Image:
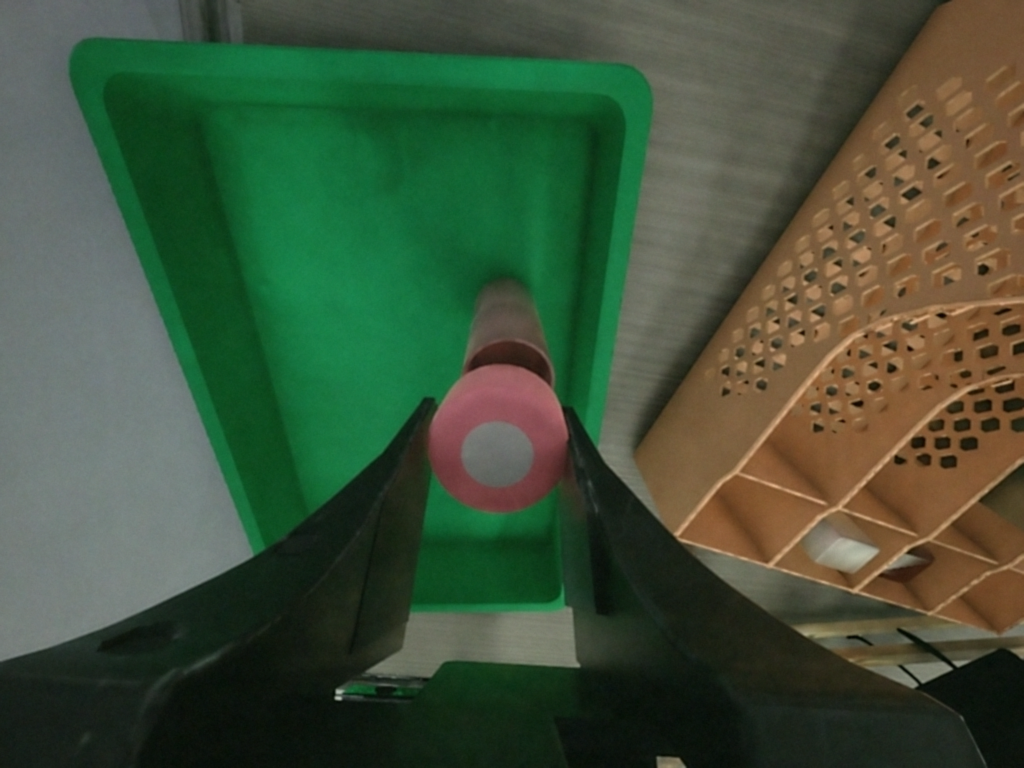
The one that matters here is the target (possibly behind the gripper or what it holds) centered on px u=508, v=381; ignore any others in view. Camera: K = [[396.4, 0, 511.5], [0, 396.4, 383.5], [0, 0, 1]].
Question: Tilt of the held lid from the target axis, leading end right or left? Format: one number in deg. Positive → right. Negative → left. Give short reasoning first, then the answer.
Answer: Leading end at (501,423)
20 mm back along its center line: (498,447)
If it were straight, that would be at (501,458)
The difference has a component of 3.2 px left
At about 3.17 px/mm, that's 3.2 / 3.17 = 1.0 mm
Its back end leans asin(1.0 / 20) = 3° that way, so its leading end points right
=> 3
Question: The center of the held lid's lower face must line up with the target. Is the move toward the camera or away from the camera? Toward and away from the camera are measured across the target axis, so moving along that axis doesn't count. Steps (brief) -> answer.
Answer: Leading end at (501,423), target at (508,381)
Gap along the axis ≈ 34.6 mm
Pushed straight on, it lands at (501,380)
Its miss has a component of 1.6 px toward the camera
Scale that way ≈ 2.02 px/mm
Offset = 1.6 / 2.02 = 0.8 mm
=> away
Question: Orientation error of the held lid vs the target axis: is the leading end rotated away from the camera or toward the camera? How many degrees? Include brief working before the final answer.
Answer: If it were straight, the held lid would be seen about 33° from end-on
It's seen about 22° from end-on
Its back end leans 33 - 22 = 11° toward the camera, so its leading end points away from the camera
=> away, 11°
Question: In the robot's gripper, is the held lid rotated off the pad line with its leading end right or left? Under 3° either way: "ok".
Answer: ok
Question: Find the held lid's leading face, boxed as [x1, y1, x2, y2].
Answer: [440, 364, 562, 478]
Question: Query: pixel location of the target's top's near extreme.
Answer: (507,337)
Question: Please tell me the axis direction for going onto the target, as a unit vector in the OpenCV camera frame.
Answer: [-0.03, -0.46, 0.89]
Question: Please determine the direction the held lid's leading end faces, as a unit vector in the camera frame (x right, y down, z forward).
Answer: [0.02, -0.28, 0.96]
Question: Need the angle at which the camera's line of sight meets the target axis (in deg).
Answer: 27°
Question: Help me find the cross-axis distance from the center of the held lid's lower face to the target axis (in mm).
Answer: 3.2 mm
